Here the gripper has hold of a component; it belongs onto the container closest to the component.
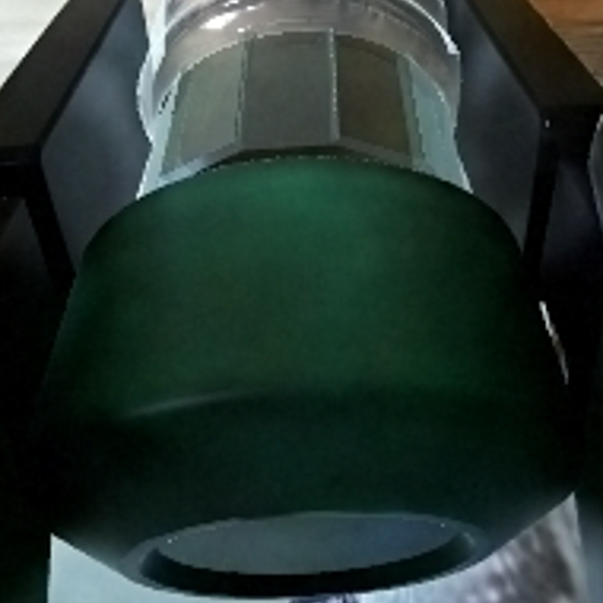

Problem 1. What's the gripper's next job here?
Move the component 3.7 mm away from the camera. Then push it straight on.

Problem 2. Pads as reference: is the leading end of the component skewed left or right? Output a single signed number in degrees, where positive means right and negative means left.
1
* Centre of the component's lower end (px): (303, 290)
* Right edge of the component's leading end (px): (516, 283)
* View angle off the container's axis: 59 deg

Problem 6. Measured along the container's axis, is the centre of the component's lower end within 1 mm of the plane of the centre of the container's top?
No
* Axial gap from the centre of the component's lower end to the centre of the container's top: 7.3 mm
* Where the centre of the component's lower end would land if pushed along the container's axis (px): (303, 221)
